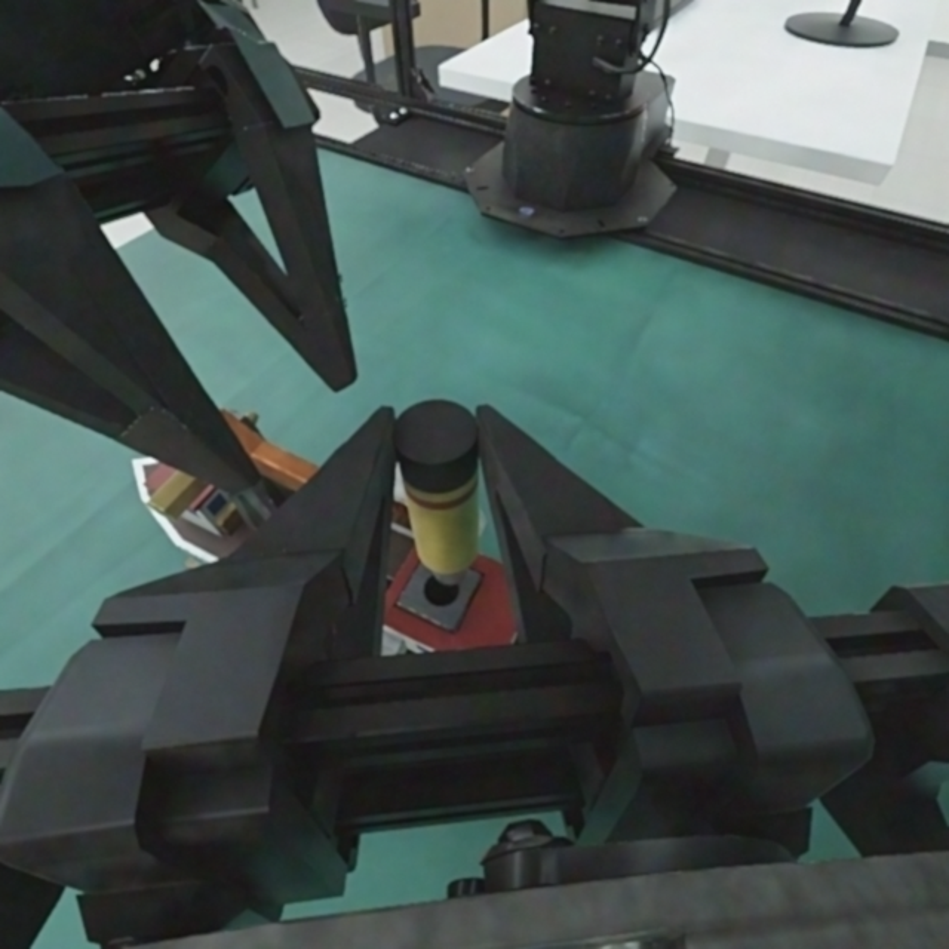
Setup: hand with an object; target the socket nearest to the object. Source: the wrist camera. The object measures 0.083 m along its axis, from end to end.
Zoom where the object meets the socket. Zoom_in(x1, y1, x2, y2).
zoom_in(400, 500, 550, 650)
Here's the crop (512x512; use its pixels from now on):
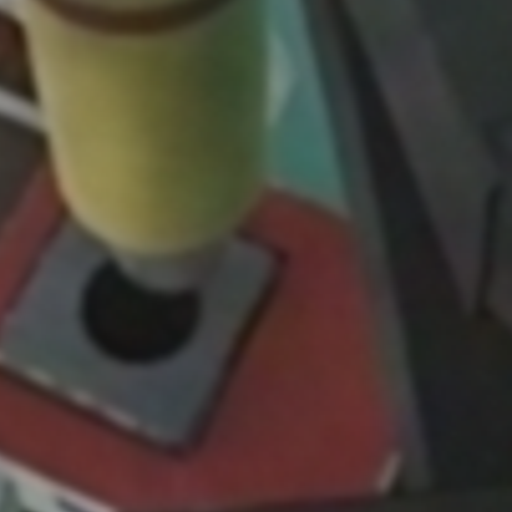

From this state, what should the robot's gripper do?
Move the object 0.0047 m to the left and 0.0021 m nearer to the camera. Then guide it straight in.
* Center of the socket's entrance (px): (141, 305)
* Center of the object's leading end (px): (174, 243)
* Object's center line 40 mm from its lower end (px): (153, 61)
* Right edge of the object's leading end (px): (229, 235)
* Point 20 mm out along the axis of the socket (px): (130, 237)
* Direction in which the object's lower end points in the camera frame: [0.01, 0.59, 0.81]
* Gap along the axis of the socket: 0.0118 m
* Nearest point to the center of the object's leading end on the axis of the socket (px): (135, 266)
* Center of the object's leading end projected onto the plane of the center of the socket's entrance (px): (178, 283)
